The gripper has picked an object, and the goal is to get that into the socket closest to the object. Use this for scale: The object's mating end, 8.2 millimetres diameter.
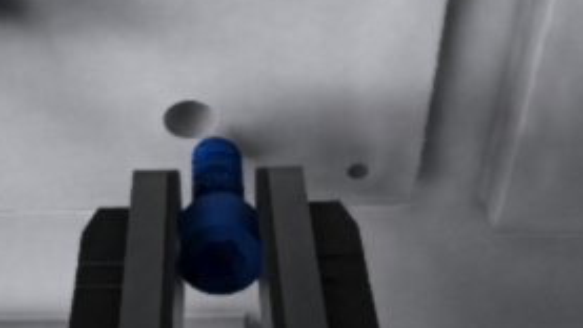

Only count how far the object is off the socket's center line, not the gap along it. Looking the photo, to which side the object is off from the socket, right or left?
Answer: Right
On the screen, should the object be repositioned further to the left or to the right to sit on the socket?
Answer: It should be repositioned further to the left.
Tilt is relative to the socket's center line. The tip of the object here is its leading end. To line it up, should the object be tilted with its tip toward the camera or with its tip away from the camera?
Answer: Tilt it 15° with its tip toward the camera.
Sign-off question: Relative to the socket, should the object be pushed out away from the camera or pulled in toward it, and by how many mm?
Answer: In toward the camera, 4 mm
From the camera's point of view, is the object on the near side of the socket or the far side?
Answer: The far side.
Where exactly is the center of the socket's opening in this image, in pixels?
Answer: (190, 120)
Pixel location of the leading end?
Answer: (216, 156)
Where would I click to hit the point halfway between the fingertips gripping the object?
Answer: (220, 245)
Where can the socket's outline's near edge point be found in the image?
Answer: (190, 101)
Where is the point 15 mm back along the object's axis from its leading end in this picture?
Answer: (218, 208)
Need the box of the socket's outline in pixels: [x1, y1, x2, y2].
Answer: [164, 101, 216, 138]
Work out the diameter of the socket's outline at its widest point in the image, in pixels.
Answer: 53 px
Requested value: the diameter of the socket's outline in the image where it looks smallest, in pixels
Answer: 37 px
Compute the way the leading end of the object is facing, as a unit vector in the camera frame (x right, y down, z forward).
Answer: [0.00, -0.43, 0.90]
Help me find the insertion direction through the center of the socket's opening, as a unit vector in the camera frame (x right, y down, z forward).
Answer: [0.00, -0.65, 0.76]
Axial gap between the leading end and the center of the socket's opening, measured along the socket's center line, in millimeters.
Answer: 4 mm
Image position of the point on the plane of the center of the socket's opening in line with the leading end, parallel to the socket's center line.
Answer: (216, 137)
